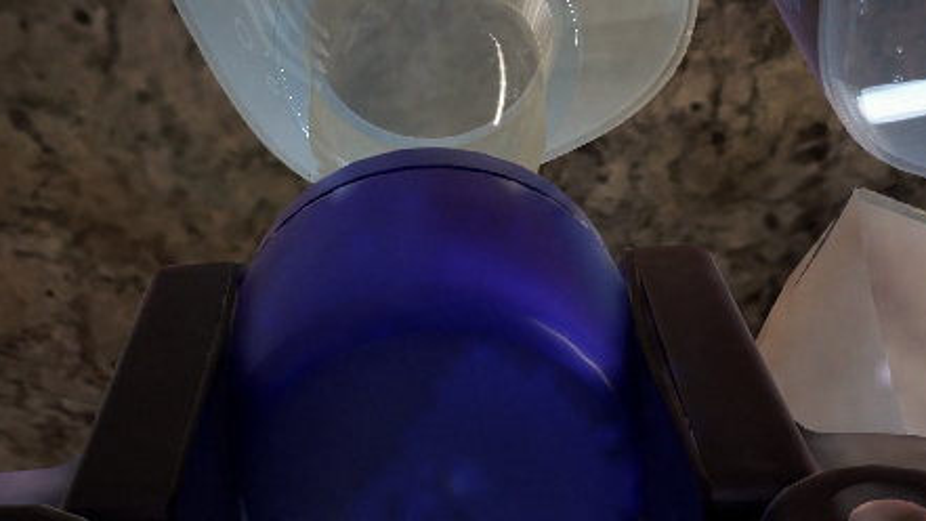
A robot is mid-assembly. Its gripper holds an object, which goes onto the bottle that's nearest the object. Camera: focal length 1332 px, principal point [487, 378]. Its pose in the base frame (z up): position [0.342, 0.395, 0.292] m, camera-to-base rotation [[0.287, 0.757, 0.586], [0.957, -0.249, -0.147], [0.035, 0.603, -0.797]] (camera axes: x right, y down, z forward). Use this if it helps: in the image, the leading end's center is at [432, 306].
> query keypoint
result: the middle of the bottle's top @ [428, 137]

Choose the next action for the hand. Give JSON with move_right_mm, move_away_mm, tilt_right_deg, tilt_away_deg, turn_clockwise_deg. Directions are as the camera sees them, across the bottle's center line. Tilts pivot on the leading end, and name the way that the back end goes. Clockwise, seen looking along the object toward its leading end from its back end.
{"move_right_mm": -0.4, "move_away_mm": 0.5, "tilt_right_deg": -1, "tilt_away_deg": 0, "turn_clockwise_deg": 0}
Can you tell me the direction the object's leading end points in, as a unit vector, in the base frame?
[0.00, -0.02, -1.00]
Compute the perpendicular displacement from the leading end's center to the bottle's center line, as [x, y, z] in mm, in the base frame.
[0.4, -0.5, 0.0]
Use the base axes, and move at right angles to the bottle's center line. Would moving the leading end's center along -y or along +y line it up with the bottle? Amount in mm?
0.5 mm -y
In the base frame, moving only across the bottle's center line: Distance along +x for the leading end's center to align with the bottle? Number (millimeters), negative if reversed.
0.4
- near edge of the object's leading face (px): [432, 139]
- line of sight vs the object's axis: 34°
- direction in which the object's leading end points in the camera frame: [-0.05, -0.60, 0.80]
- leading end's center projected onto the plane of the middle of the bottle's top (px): [432, 132]
